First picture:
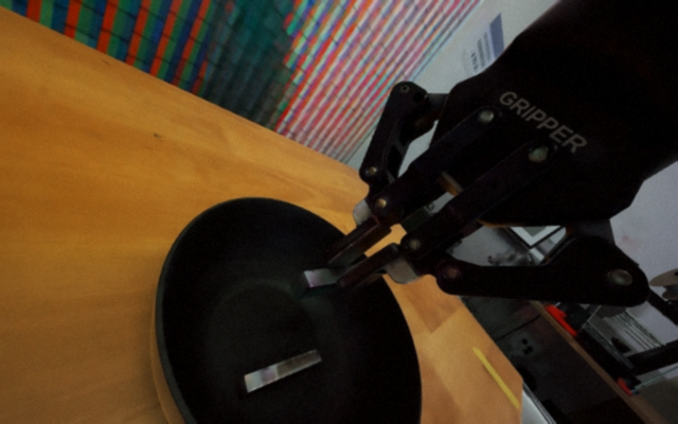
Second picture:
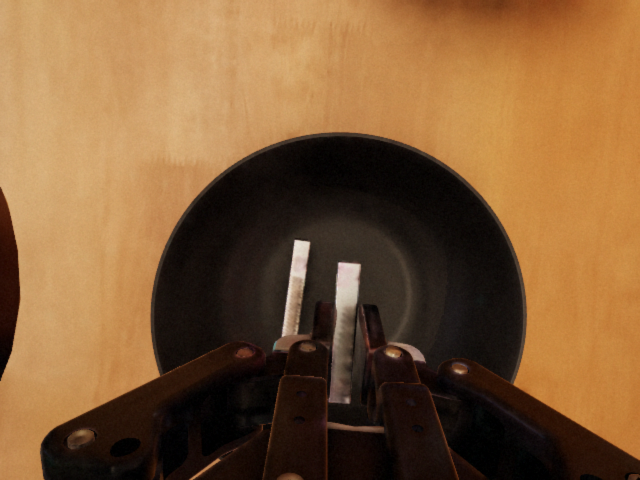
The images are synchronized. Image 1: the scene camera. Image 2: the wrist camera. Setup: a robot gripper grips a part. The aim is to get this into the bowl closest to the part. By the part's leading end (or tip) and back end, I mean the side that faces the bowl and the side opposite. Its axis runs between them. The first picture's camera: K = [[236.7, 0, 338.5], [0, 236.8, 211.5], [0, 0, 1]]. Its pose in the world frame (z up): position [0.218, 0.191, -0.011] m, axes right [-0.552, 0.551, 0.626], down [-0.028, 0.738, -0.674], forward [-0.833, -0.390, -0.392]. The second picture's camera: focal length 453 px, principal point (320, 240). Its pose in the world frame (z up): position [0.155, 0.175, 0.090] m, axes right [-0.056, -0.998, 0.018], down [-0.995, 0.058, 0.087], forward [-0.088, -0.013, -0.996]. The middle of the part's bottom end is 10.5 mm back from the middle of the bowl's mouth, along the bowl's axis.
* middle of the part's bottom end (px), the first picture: (330, 284)
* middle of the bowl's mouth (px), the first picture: (322, 294)
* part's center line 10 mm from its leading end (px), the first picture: (340, 275)
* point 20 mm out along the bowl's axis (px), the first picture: (342, 276)
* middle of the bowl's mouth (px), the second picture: (340, 323)
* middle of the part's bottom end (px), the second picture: (343, 326)
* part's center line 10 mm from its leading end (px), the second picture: (344, 331)
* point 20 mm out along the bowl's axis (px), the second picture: (343, 336)
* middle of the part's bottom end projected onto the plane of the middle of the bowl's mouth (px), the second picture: (341, 320)
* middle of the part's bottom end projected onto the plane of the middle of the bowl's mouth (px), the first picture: (320, 293)
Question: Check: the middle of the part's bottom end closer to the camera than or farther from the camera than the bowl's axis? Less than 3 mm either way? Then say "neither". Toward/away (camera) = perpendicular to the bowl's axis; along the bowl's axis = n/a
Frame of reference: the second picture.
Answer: neither
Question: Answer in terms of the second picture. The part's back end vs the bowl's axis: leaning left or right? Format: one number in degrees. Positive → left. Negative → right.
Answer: 1
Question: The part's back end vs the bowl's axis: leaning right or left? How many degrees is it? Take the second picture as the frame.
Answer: left, 1°
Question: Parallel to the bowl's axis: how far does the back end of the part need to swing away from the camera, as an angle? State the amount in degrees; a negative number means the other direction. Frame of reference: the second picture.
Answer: 4
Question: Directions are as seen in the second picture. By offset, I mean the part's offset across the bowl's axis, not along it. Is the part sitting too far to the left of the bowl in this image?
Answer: No
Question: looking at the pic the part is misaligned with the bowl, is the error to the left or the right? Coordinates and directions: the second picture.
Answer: to the right
